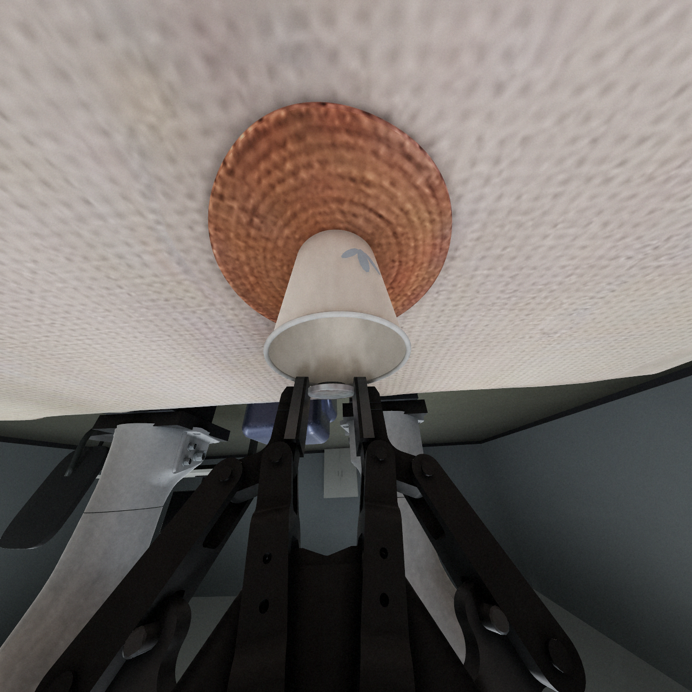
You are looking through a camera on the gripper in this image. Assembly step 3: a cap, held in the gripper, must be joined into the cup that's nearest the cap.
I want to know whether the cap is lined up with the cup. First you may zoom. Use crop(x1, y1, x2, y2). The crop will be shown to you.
crop(170, 230, 460, 520)
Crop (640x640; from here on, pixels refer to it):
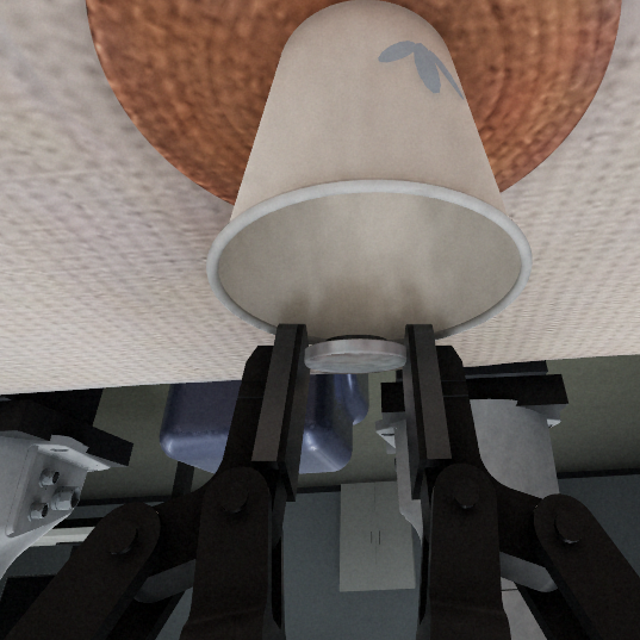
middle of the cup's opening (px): (372, 291)
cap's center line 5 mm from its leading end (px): (356, 360)
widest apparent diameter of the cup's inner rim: 305 px
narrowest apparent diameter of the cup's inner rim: 152 px
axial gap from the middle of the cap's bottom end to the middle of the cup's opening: 2.4 mm
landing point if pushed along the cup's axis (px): (356, 334)
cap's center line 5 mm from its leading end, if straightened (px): (356, 359)

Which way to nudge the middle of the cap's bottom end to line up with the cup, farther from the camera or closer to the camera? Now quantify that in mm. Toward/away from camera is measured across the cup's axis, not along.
closer, 24.5 mm

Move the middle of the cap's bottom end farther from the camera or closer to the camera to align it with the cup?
closer

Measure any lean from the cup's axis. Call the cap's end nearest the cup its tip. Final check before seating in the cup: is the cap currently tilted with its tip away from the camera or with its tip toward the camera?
It is tilted with its tip 9.4° toward the camera.

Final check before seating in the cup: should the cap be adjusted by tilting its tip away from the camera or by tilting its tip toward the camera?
It should be adjusted by tilting its tip 9.4° away from the camera.
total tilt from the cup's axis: 9.4°
